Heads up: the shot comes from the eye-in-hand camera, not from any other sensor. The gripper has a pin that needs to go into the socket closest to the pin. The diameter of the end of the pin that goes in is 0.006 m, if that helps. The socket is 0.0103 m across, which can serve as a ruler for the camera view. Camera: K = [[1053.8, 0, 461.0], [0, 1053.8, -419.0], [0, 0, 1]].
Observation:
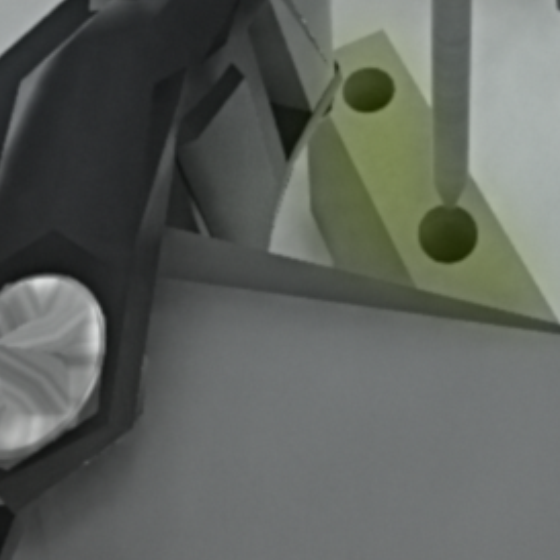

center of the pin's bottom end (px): [449, 204]
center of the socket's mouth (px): [447, 233]
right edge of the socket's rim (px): [478, 234]
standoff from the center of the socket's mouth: 13.2 mm
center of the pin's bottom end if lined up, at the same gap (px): [449, 182]
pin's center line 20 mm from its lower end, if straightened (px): [452, 120]
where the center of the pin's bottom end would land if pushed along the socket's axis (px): [448, 255]

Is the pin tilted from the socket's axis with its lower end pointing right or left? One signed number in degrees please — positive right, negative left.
+1

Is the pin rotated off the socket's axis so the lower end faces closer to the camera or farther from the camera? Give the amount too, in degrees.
1° closer

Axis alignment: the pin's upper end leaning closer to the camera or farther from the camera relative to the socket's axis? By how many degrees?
1° farther

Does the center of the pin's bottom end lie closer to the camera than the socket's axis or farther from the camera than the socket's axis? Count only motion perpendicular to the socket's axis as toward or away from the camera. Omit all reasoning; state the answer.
closer

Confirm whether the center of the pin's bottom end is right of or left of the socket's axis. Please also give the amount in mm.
0.1 mm right
